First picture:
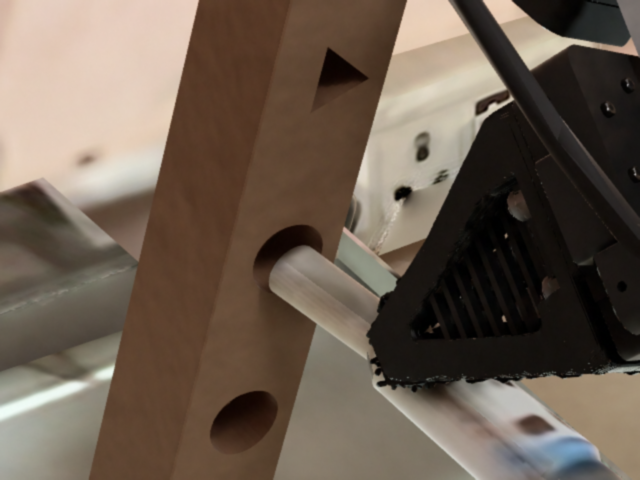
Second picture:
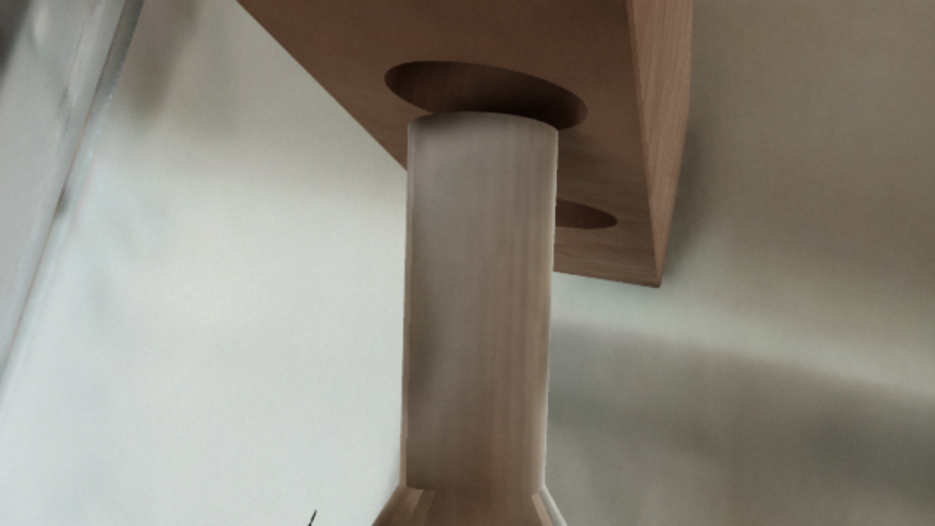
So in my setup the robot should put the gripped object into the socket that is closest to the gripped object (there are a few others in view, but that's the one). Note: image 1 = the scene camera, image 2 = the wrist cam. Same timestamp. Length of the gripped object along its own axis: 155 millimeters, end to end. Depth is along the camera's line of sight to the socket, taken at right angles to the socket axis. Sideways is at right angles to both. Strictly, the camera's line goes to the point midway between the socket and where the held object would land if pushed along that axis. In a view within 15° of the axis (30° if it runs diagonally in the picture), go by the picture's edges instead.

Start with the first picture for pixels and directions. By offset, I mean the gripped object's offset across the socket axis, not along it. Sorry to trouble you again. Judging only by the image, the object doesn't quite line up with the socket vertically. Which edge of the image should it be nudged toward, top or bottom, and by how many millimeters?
Top, 1.5 mm
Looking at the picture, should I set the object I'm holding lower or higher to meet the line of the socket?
higher
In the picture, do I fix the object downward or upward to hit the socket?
Fix it upward in the picture.
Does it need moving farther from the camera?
No.
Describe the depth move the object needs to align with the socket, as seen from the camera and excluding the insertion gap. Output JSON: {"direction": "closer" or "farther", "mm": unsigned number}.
{"direction": "closer", "mm": 1.0}
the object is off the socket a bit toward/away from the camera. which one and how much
away, 1.0 mm
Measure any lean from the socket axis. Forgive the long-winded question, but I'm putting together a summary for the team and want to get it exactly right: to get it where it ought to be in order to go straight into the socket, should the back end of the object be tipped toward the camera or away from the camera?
Toward
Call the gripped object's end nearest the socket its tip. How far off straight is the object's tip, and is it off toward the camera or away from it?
7°, toward the camera
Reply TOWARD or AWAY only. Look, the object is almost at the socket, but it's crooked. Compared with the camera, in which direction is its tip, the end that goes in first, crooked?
TOWARD
